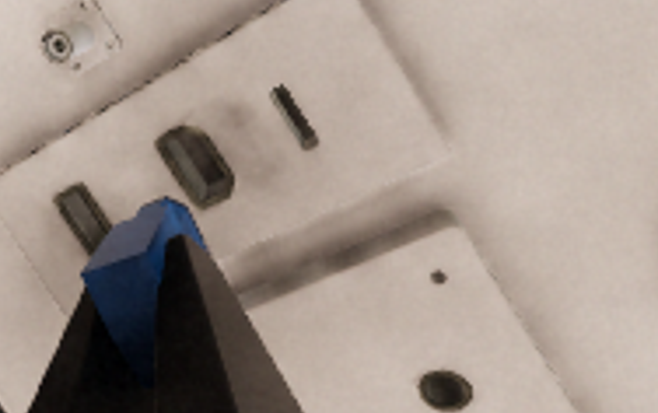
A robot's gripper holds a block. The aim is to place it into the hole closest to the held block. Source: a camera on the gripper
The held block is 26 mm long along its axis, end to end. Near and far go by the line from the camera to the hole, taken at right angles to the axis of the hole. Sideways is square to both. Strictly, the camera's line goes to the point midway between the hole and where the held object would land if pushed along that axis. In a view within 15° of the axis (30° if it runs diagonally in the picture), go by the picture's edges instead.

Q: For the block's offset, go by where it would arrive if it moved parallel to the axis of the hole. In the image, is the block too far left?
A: No
